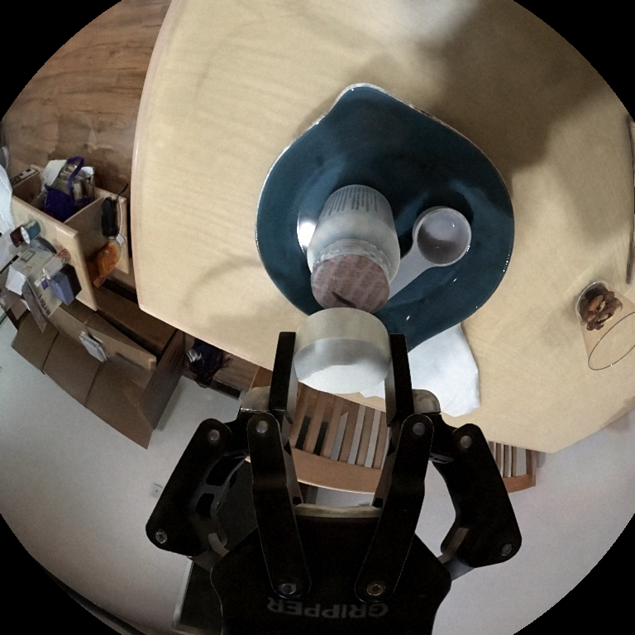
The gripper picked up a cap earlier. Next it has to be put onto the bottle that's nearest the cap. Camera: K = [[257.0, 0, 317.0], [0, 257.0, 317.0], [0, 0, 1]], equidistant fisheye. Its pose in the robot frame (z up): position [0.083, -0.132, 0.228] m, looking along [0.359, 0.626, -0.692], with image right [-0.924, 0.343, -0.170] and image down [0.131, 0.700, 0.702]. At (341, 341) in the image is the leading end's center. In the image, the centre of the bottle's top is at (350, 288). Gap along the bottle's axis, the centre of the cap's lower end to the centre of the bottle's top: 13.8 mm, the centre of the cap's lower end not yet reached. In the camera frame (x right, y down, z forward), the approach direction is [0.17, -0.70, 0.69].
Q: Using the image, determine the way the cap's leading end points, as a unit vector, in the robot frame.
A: [0.09, -0.02, -1.00]
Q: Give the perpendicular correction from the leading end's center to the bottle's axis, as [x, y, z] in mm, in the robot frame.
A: [-8.4, -19.5, 0.0]
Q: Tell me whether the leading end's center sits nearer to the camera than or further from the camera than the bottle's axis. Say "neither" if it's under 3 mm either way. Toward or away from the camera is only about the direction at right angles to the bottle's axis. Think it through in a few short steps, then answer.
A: Leading end at (341, 341), bottle at (350, 288)
Gap along the axis ≈ 13.8 mm
Pushed straight on, it lands at (344, 320)
Its miss has a component of 32.4 px further from the camera
Scale that way ≈ 1.53 px/mm
Offset = 32.4 / 1.53 = 21.2 mm
Answer: Further
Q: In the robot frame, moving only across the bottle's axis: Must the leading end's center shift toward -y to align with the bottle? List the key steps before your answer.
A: Move to the right ≈ 0.8 mm, along [-0.93, 0.36, 0.00]
Move further from the camera ≈ -21.2 mm, along [0.36, 0.93, 0.00]
y: 0.8 × 0.36 + -21.2 × 0.93 = -19.4 mm
Answer: Yes
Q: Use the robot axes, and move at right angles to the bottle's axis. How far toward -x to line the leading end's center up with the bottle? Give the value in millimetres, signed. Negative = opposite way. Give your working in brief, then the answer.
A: Move to the right ≈ 0.8 mm, along [-0.93, 0.36, 0.00]
Move further from the camera ≈ -21.2 mm, along [0.36, 0.93, 0.00]
x: 0.8 × -0.93 + -21.2 × 0.36 = -8.4 mm
Answer: +8.4
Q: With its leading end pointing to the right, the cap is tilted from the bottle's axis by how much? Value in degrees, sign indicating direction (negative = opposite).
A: -6
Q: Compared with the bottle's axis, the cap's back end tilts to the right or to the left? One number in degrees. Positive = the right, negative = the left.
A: +6
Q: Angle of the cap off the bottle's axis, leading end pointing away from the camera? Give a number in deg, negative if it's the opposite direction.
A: +1
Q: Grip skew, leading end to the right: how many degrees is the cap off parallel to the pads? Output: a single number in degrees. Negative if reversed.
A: 0
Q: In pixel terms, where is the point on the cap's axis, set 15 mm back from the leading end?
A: (341, 367)
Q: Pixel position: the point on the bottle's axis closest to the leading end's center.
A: (348, 309)
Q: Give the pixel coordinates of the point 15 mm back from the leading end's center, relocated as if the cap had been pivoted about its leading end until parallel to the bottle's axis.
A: (338, 367)
